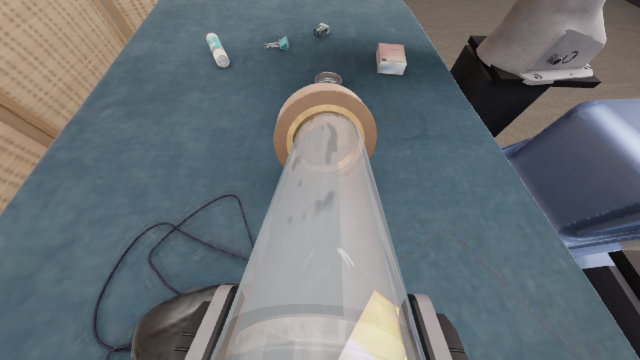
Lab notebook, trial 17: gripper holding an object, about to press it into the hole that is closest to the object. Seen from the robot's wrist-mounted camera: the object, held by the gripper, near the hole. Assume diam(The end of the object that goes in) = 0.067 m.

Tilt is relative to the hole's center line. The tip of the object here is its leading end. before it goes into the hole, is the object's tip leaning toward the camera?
no

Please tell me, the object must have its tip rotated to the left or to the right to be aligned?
To the left.

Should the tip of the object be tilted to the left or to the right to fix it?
The tip should be tilted to the left.

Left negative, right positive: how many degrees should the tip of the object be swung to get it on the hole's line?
-7.1°

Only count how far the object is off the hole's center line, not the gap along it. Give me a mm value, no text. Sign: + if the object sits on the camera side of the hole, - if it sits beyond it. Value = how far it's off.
3.8

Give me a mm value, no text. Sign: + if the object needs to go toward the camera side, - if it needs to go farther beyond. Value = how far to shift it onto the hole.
-3.8

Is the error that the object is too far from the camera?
No

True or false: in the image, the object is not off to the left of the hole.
True

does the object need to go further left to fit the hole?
yes
